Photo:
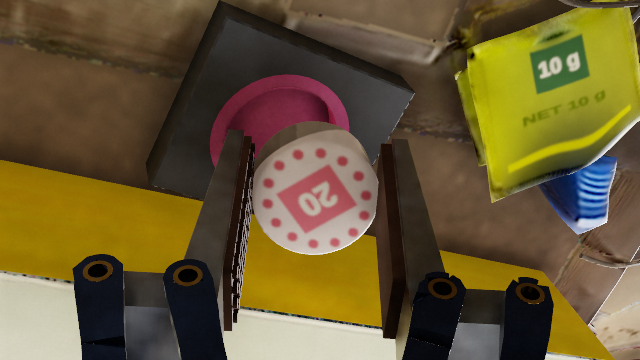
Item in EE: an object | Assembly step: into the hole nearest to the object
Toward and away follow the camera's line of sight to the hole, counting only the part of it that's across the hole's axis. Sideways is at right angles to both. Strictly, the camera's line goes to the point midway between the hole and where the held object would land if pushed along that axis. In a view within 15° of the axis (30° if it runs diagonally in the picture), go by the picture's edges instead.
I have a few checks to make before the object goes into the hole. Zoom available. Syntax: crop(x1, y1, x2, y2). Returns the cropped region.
crop(130, 0, 400, 270)
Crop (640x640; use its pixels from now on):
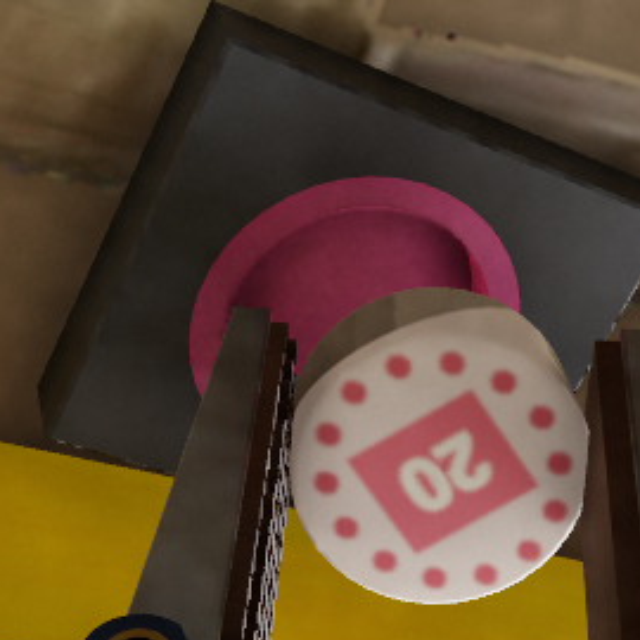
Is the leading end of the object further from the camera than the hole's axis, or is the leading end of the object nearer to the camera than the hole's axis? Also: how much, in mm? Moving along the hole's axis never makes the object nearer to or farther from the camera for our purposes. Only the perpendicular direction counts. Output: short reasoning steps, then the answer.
Leading end at (431, 421), hole at (358, 333)
Gap along the axis ≈ 20.2 mm
Pushed straight in, it lands at (393, 343)
Its miss has a component of 23.9 px further from the camera
Scale that way ≈ 6.46 px/mm
Offset = 23.9 / 6.46 = 3.7 mm
Answer: 3.7 mm further
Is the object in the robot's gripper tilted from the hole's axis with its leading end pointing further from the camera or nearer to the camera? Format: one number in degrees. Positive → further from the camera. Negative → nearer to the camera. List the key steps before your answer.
Leading end at (431, 421)
10 mm back along its center line: (438, 453)
If it were straight, that would be at (453, 464)
The difference has a component of 14.7 px nearer to the camera
At about 6.81 px/mm, that's 14.7 / 6.81 = 2.2 mm
Its rear end leans asin(2.2 / 10) = 13° that way, so its leading end points further from the camera
Answer: 13
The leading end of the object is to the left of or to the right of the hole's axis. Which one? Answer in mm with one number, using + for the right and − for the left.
3.6
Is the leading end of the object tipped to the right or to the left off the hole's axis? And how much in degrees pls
6° right
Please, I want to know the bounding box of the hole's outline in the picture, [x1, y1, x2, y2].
[220, 206, 490, 449]
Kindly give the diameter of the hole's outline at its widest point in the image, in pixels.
277
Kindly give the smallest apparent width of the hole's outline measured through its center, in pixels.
236
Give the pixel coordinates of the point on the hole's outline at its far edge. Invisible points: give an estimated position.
(407, 435)
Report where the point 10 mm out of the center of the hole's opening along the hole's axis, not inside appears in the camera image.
(375, 370)
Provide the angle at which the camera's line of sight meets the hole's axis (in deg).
31
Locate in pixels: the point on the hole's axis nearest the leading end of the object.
(394, 411)
